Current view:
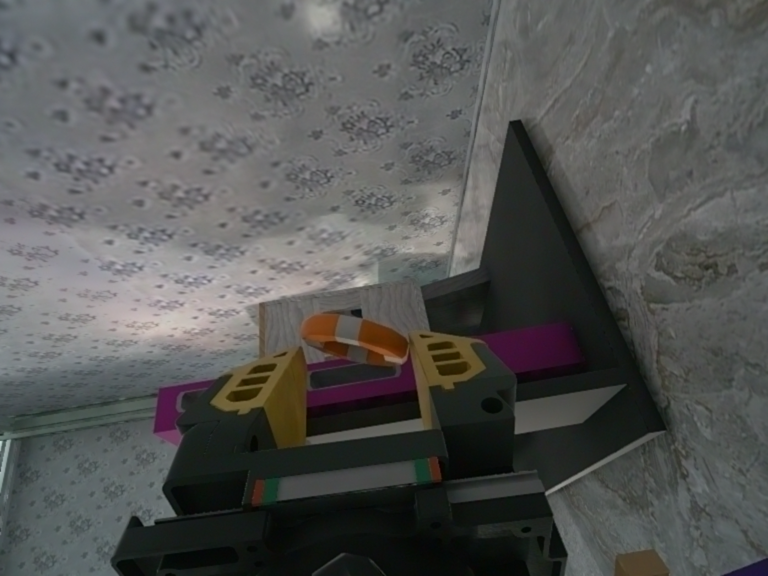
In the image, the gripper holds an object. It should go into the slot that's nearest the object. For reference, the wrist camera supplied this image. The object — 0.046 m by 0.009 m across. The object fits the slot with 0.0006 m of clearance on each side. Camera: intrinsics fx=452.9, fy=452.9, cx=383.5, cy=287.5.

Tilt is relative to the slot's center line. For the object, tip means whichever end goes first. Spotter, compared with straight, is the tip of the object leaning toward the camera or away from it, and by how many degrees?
Away from the camera, 11°

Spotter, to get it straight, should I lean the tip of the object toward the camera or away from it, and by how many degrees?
Toward the camera, 11°

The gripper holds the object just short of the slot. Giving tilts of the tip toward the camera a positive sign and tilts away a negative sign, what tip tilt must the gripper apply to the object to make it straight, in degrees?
+11°

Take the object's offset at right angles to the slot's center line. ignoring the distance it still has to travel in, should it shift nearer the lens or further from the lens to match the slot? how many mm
further from the lens, 5 mm

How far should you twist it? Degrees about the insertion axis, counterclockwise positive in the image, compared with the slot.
+21

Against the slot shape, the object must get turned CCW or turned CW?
CCW

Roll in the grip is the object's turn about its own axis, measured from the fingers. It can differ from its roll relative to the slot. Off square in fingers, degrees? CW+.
+19°

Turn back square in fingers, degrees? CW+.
-19°

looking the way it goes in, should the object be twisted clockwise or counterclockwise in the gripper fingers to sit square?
counterclockwise

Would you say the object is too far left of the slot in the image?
No

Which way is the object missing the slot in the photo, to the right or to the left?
It's missing it to the right.
